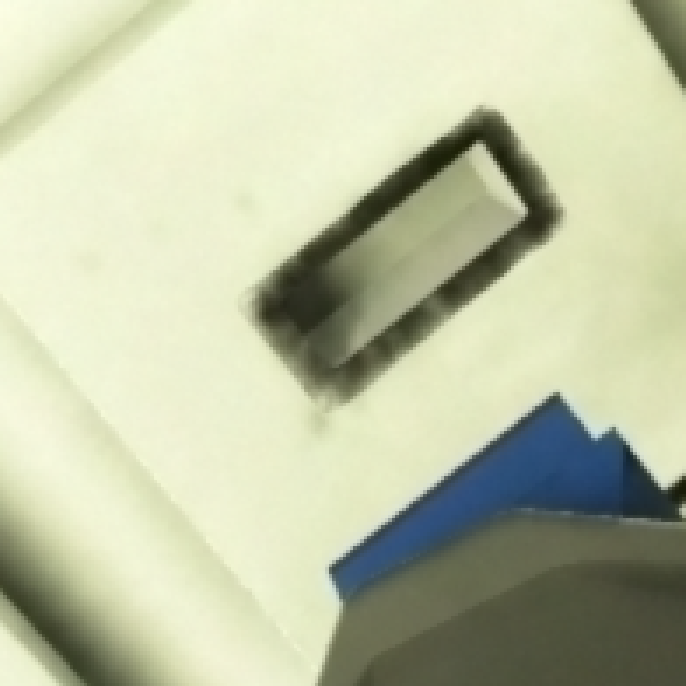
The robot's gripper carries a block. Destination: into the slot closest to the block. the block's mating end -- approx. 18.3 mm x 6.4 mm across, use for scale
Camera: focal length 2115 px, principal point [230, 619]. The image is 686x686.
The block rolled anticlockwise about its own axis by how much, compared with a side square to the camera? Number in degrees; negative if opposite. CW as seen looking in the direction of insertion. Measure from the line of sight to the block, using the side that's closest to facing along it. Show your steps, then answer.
Across its leading end, its midline runs from [356, 601] to [585, 426]
Square to the camera, that would run from [344, 585] to [595, 442]
So it's rolled about 9° anticlockwise
So: 9
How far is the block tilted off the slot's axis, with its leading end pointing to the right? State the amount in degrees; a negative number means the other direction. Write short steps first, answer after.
Leading end at [469, 514]
10 mm back along its center line: [508, 583]
If it were straight, that would be at [524, 572]
The difference has a component of 14.9 px to the left
At about 15.93 px/mm, that's 14.9 / 15.93 = 0.9 mm
Its rear end leans asin(0.9 / 10) = 5° that way, so its leading end points to the right
So: 5
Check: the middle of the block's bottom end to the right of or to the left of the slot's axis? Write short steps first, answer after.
Leading end at [469, 514], slot at [406, 258]
Gap along the axis ≈ 29.7 mm
Pushed straight in, it lands at [340, 381]
Its miss has a component of 62.4 px to the left
Scale that way ≈ 12.7 px/mm
Offset = 62.4 / 12.7 = 4.9 mm
So: left
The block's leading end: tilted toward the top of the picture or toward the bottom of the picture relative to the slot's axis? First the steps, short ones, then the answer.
Leading end at [469, 514]
10 mm back along its center line: [508, 583]
If it were straight, that would be at [524, 572]
The difference has a component of 10.8 px toward the bottom of the picture
At about 15.57 px/mm, that's 10.8 / 15.57 = 0.7 mm
Its rear end leans asin(0.7 / 10) = 4° that way, so its leading end points toward the top of the picture
So: up
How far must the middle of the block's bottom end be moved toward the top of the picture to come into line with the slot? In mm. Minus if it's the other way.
9.3
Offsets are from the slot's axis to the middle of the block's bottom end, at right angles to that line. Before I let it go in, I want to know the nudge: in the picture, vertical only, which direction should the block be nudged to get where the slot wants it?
Up
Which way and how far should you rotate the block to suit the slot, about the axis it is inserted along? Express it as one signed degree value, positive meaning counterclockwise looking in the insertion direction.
-3°
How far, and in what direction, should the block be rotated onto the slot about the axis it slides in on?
3 degrees clockwise
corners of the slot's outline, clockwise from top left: [276, 301], [481, 137], [534, 216], [333, 376]
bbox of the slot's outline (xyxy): [276, 137, 534, 376]
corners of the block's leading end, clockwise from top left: [326, 568], [557, 390], [612, 461], [384, 633]
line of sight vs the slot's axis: 22°
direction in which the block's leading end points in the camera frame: [-0.14, -0.46, 0.88]
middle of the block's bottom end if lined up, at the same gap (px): [550, 369]
